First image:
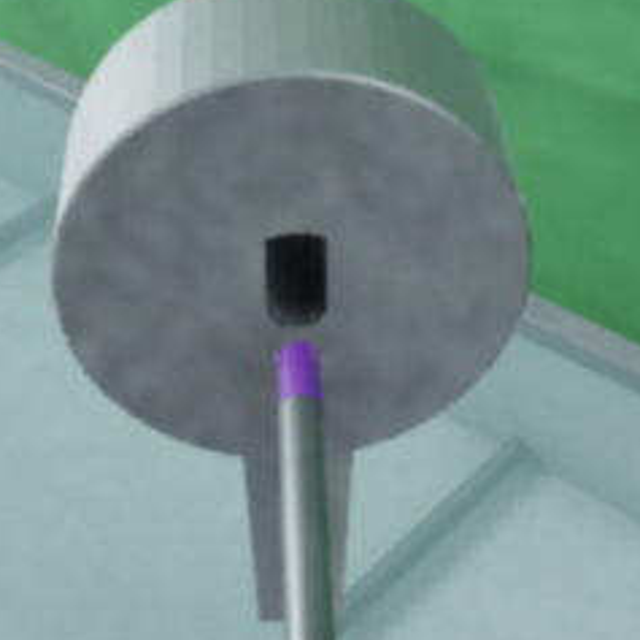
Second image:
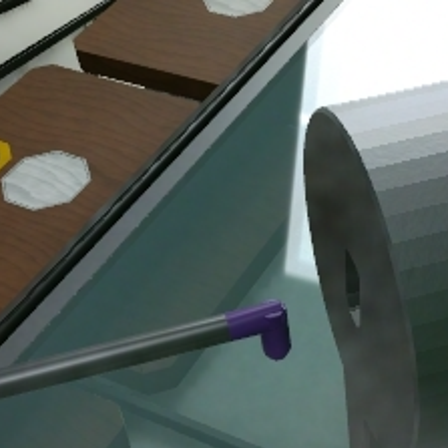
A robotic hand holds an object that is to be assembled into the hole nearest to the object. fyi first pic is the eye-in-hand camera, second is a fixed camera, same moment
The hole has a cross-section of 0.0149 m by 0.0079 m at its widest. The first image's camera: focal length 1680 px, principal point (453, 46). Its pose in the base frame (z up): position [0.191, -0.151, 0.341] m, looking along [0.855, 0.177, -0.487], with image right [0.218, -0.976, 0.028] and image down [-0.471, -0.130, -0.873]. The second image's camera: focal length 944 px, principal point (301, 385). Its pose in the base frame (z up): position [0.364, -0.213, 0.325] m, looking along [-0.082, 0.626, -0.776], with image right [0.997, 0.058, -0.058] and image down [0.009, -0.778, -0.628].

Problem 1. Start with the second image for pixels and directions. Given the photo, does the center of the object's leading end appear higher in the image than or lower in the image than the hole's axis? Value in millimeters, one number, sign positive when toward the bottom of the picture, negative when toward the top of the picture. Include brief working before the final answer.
Leading end at (288, 327), hole at (352, 290)
Gap along the axis ≈ 12.2 mm
Pushed straight in, it lands at (353, 311)
Its miss has a component of 20.8 px toward the bottom of the picture
Scale that way ≈ 5.66 px/mm
Offset = 20.8 / 5.66 = 3.7 mm
So: 3.7
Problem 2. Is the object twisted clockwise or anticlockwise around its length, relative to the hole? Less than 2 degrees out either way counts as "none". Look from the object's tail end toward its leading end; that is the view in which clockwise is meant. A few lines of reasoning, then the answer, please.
Across its leading end, its midline runs from (284, 302) to (291, 351)
Matched to the hole, that would run from (285, 304) to (290, 349)
So it's rolled about 5° anticlockwise
So: Anticlockwise
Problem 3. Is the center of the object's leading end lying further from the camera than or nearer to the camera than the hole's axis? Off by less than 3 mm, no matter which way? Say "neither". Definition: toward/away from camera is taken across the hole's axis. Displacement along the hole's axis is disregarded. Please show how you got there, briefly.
The second image: leading end at (288, 327), hole at (352, 290)
The first image: leading end at (300, 375), hole at (296, 281)
Let g be the gap along the axis, d the offset away from the second image's camera, and s the offset downward in the second image
s ≈ 3.7 mm
In the second image it looks 12.7 mm out along the axis: 0.98 g + 0.21 d = 12.7
In the first image it looks -0.2 mm across the axis (right is positive): -0.7 d + 0.71 s = -0.2
Solving: g = 12.1 mm, d = 4.0 mm
So: Further
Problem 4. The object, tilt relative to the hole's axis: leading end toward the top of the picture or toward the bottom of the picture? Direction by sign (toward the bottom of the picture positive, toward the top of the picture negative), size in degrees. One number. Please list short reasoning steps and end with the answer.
Leading end at (288, 327)
30 mm back along its center line: (121, 369)
If it were straight, that would be at (121, 369)
The difference has a component of 0.4 px toward the top of the picture
At about 5.77 px/mm, that's 0.4 / 5.77 = 0.1 mm
Its tail end leans asin(0.1 / 30) = 0° that way
So: 0
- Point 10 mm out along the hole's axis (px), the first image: (299, 329)
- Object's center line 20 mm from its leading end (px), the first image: (305, 490)
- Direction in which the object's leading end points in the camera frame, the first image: [-0.11, -0.49, 0.86]
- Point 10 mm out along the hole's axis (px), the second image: (297, 303)
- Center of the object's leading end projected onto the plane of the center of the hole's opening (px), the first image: (297, 314)
